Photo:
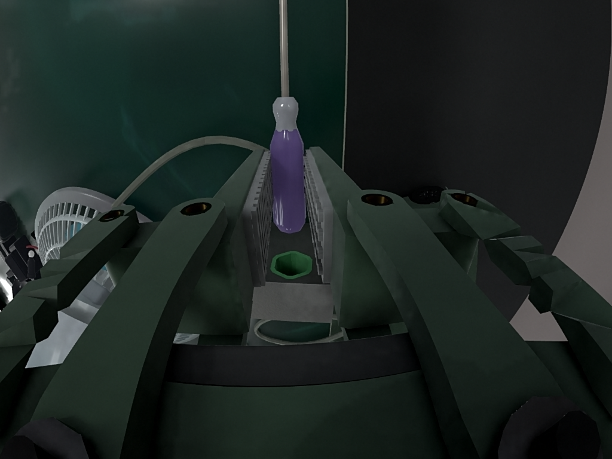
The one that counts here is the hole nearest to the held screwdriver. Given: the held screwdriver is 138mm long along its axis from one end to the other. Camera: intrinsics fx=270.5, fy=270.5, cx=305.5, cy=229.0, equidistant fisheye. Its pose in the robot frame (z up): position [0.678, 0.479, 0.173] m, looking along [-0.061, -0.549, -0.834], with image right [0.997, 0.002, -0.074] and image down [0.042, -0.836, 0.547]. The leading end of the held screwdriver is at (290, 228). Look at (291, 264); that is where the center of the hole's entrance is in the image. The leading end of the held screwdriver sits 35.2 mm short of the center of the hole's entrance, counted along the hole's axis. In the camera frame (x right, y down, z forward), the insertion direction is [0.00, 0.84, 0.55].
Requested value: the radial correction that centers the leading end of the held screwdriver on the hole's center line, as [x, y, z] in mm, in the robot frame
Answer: [-2.2, 0.0, -14.2]
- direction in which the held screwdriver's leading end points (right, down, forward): [0.02, 0.90, 0.43]
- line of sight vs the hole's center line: 49 deg
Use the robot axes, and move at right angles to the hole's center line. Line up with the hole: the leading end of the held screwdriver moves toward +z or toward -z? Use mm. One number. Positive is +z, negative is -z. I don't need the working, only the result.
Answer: -14.2
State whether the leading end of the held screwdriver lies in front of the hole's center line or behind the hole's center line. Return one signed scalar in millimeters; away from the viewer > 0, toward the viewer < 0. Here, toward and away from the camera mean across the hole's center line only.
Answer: -14.4
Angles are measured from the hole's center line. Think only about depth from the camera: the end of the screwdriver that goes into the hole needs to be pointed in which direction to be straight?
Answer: Away from the camera
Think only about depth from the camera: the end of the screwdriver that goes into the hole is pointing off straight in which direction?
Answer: Toward the camera
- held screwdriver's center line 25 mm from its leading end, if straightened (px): (289, 181)
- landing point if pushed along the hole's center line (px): (292, 280)
